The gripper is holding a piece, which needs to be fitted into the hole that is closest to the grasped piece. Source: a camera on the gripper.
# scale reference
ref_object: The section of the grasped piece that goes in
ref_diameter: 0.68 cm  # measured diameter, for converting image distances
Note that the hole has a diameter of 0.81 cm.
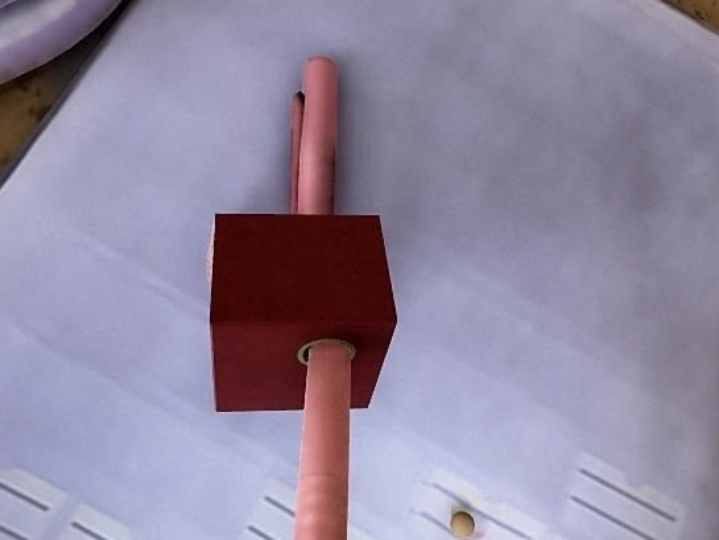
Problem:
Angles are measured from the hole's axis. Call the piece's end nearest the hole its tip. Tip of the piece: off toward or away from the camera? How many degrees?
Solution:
Away, 3°
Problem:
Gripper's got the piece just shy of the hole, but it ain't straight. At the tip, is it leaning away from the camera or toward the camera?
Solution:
Away
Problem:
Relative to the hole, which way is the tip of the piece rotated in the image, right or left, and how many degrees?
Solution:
Right, 7 degrees
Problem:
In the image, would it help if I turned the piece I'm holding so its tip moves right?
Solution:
No
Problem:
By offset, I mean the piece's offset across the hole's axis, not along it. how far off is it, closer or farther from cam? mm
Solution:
closer, 4.4 mm
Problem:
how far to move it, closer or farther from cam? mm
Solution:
farther, 4.4 mm
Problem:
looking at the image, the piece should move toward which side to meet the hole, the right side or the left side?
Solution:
the left side
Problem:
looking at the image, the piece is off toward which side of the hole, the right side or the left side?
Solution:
the right side
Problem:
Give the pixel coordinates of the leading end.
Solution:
(330, 347)
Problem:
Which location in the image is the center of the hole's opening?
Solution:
(326, 354)
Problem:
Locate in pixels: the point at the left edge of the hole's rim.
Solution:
(302, 356)
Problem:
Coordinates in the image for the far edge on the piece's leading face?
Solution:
(330, 358)
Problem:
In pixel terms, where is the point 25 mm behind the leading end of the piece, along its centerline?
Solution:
(321, 509)
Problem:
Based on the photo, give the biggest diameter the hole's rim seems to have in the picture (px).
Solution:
48 px
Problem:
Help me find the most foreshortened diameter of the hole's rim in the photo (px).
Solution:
24 px
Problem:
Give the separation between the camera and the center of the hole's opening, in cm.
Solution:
10.9 cm
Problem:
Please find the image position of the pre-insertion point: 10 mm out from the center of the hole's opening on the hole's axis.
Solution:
(331, 410)
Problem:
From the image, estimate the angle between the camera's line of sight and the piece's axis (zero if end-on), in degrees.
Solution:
57°
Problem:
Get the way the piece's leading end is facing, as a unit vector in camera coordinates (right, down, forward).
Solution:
[0.06, -0.71, 0.71]
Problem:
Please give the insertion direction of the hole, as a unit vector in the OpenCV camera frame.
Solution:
[-0.07, -0.74, 0.67]
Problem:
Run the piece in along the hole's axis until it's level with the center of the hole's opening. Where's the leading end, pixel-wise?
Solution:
(329, 340)
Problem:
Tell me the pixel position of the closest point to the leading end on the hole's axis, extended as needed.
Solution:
(327, 361)
